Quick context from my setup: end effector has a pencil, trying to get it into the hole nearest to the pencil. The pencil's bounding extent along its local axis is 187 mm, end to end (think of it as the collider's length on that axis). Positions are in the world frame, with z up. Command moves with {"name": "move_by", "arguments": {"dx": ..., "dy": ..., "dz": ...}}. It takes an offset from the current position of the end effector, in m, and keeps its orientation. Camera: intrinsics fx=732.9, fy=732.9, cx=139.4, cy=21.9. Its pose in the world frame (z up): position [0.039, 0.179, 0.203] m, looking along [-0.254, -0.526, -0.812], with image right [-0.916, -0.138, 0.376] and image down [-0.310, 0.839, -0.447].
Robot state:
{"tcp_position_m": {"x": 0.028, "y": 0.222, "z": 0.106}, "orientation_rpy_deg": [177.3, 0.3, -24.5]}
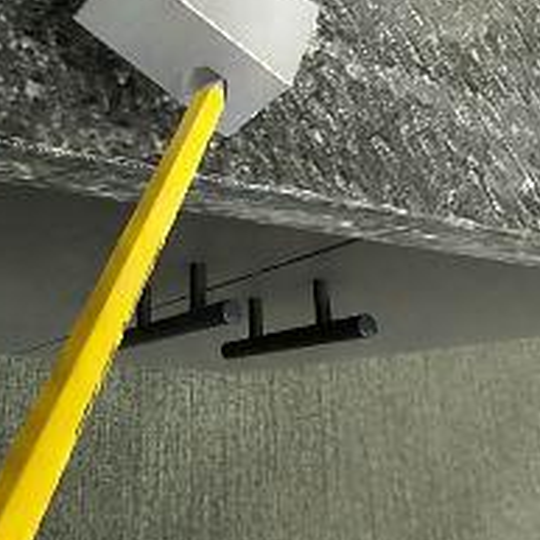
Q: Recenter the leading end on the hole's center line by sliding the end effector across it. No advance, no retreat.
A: {"name": "move_by", "arguments": {"dx": 0.002, "dy": 0.001, "dz": -0.007}}
